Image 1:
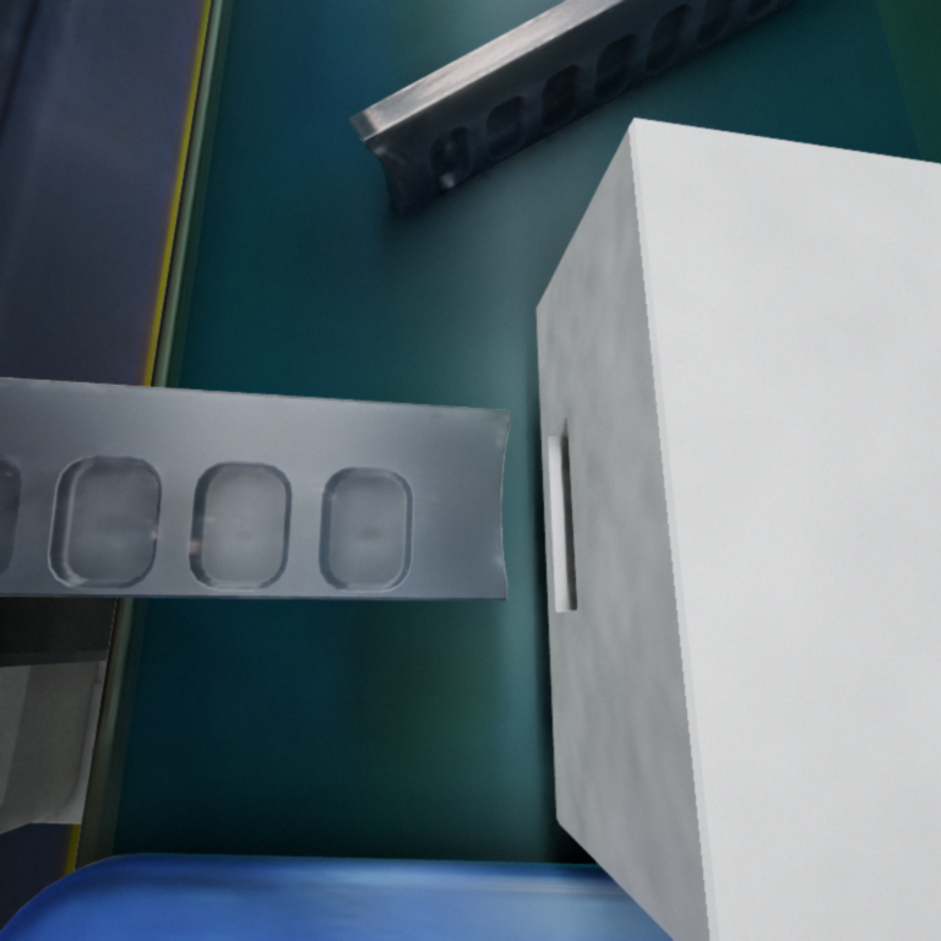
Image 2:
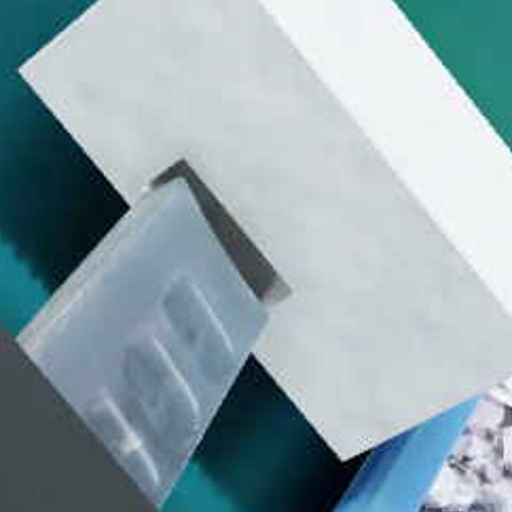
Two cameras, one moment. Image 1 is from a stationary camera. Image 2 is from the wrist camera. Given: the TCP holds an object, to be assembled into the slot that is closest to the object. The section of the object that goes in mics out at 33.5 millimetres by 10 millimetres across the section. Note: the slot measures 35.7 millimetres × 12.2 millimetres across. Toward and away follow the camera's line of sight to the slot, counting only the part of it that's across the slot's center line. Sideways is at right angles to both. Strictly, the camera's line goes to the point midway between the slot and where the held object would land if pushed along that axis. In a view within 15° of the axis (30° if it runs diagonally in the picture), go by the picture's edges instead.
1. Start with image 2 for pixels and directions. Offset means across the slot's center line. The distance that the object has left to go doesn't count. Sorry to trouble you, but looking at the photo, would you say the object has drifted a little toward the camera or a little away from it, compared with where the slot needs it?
toward
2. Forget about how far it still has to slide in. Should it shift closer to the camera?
No
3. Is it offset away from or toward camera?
Toward
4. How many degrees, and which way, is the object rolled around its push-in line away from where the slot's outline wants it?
8° clockwise.
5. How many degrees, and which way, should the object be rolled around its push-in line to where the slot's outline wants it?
8° counterclockwise.
